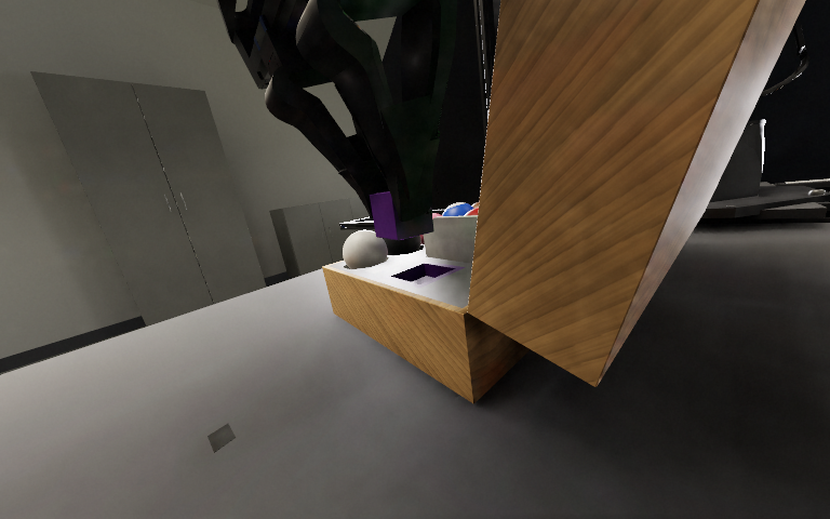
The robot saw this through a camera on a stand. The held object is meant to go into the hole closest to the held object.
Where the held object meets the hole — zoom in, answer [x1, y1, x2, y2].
[350, 210, 490, 350]
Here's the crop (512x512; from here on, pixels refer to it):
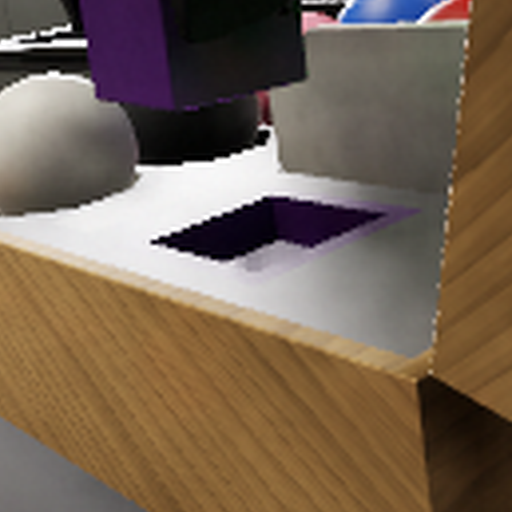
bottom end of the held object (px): [200, 91]
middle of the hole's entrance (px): [264, 228]
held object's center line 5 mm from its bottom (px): [195, 55]
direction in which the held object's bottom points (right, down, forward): [0.12, 0.96, 0.25]
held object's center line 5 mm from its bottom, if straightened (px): [194, 55]
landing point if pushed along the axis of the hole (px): [223, 233]

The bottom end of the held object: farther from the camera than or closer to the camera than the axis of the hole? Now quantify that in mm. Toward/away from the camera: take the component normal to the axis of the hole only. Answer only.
farther, 0.7 mm

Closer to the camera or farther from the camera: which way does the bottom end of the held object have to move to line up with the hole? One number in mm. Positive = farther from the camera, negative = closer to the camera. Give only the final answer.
-0.7

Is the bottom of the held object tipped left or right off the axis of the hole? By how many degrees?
left, 2°
